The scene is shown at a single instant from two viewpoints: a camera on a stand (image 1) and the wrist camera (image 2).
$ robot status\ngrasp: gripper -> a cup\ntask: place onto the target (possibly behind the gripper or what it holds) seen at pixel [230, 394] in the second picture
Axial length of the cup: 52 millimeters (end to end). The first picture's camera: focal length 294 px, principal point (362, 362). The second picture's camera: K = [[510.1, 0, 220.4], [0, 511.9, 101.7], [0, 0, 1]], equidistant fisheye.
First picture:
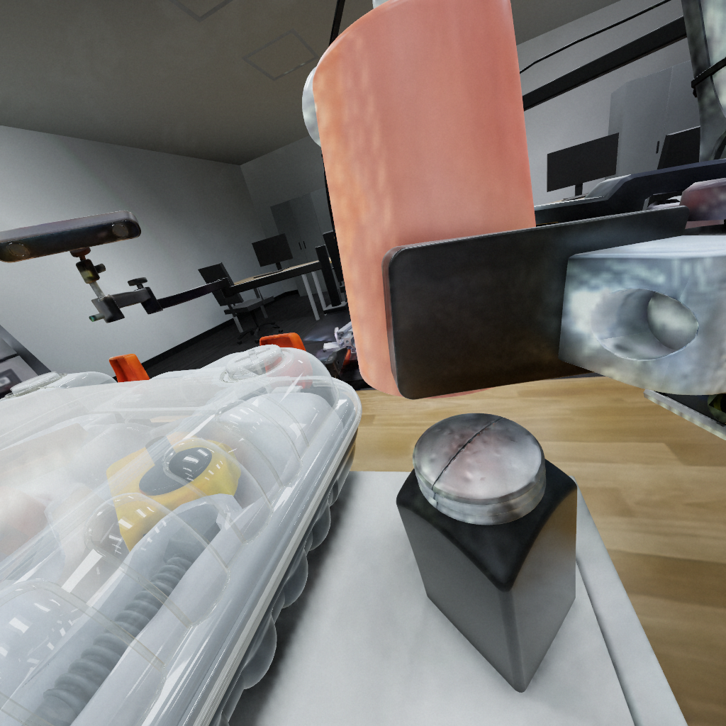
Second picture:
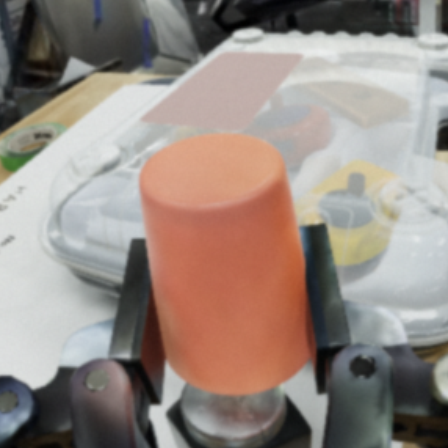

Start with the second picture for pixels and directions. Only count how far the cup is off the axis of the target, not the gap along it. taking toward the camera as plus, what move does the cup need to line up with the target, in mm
+3 mm
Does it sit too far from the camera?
Yes.
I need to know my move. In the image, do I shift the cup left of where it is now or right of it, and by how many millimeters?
Left of it, 5 mm
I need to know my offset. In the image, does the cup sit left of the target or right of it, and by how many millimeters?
Right of it, 5 mm
